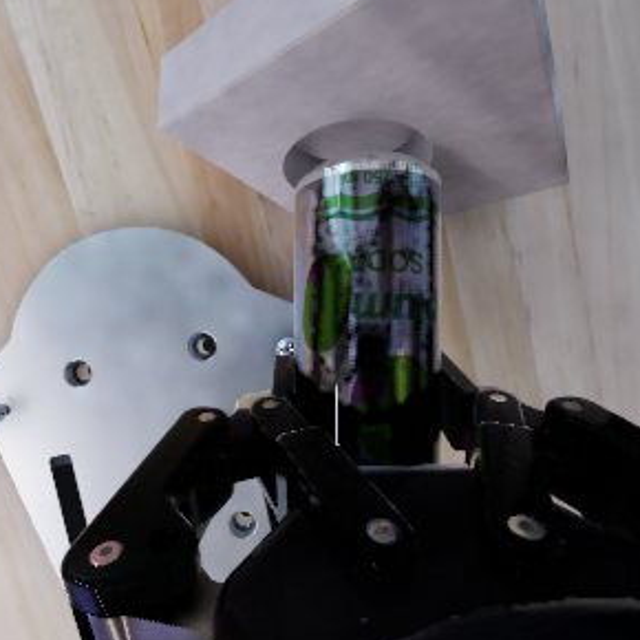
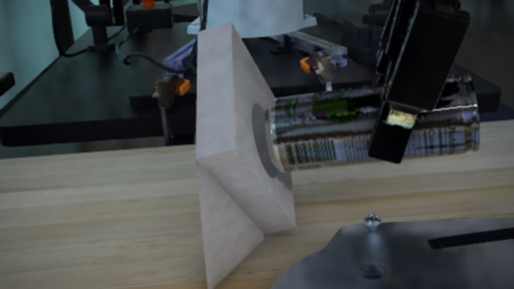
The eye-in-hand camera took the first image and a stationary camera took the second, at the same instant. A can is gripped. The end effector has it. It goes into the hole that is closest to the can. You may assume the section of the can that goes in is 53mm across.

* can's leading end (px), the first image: [365, 178]
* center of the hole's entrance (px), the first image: [355, 168]
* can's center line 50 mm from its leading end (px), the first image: [365, 313]
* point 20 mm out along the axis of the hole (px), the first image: [356, 218]
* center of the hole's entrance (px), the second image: [265, 140]
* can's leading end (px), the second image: [272, 136]
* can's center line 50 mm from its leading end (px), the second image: [343, 128]
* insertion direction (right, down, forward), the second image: [-0.94, 0.23, 0.27]
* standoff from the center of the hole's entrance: 4.8 mm
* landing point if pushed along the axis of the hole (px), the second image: [266, 137]
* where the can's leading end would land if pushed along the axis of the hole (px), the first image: [365, 166]
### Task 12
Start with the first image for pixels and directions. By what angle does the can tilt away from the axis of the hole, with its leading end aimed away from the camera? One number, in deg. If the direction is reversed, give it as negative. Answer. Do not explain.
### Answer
-7.2
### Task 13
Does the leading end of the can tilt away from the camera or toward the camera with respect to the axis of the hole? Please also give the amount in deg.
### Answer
toward, 7.2 deg
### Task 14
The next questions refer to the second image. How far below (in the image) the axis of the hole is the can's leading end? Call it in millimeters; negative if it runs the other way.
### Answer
-1.9
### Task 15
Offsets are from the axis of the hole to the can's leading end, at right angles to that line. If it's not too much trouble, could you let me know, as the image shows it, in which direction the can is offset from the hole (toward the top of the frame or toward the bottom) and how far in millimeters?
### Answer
Toward the top of the frame, 1.9 mm
